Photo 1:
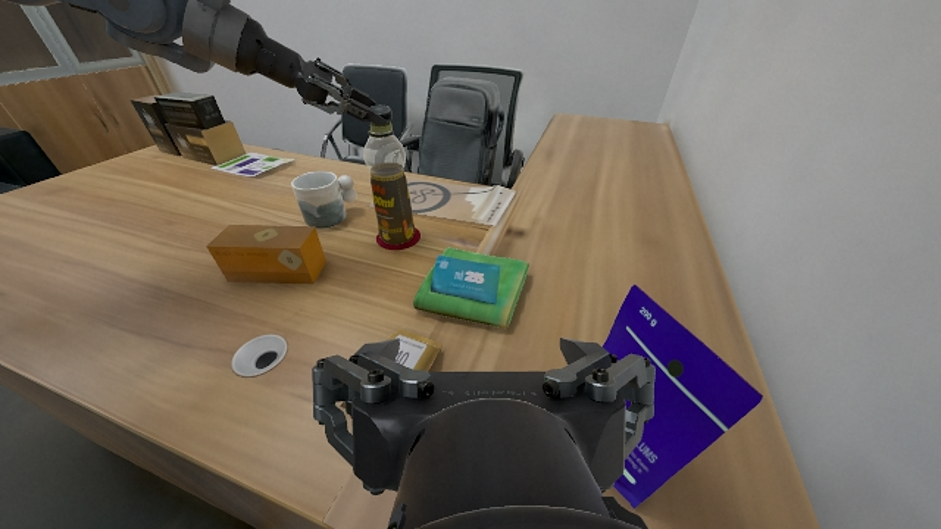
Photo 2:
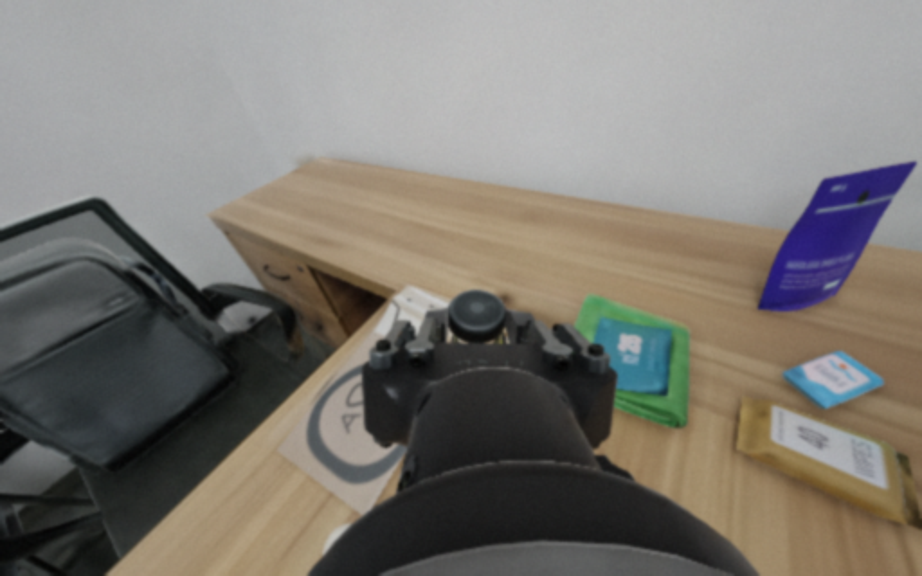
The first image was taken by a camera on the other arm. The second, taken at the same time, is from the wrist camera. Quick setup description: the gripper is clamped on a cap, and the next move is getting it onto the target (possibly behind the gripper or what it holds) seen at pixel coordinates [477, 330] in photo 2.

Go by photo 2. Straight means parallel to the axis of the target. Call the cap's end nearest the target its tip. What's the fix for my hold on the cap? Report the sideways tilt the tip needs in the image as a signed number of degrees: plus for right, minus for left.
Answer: 7.2°

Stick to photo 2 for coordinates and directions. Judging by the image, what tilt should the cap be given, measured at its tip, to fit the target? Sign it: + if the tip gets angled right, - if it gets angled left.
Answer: 7.2°

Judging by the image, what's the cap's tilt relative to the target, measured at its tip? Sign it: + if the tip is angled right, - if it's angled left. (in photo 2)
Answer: -7.2°
